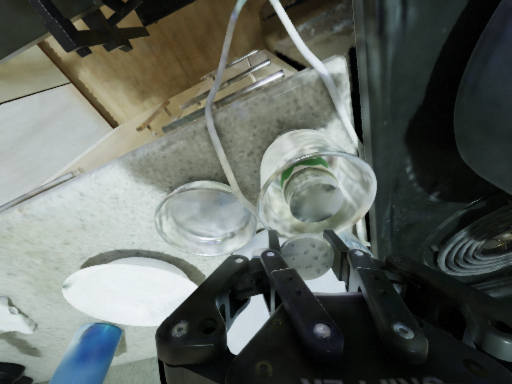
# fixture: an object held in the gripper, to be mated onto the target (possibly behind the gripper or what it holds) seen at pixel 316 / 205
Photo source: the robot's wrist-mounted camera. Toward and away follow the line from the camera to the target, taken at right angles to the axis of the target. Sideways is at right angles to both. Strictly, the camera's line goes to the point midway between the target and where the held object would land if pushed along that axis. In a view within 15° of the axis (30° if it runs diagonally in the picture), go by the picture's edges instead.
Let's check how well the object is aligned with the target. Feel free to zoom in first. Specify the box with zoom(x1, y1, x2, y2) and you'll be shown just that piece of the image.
zoom(220, 140, 380, 300)
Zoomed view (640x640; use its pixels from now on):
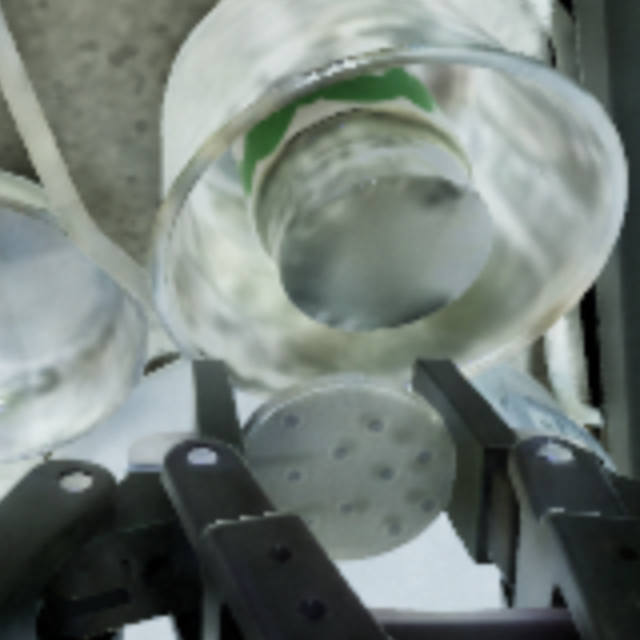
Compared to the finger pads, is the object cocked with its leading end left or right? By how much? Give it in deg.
Unclear from this view: probably between 5° left and 29° right. A closer look or another angle would help.
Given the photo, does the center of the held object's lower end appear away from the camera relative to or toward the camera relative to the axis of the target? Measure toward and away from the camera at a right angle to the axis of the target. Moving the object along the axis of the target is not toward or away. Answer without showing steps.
away
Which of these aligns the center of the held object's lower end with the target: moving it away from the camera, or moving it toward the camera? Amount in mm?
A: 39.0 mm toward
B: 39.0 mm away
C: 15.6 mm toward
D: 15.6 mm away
C
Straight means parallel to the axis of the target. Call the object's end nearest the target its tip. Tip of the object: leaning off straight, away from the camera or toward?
Away
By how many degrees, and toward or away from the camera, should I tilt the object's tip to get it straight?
16 degrees, toward the camera.
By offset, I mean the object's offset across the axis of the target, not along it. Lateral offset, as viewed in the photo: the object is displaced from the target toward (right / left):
Left
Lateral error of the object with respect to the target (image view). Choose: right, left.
Left
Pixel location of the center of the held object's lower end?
(339, 461)
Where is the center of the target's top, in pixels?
(387, 260)
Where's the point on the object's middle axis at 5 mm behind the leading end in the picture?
(344, 481)
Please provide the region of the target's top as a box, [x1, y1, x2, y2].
[281, 174, 495, 334]
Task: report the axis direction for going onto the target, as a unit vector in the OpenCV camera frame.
[-0.06, -0.62, 0.78]
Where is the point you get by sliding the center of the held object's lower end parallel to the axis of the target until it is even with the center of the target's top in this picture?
(304, 343)
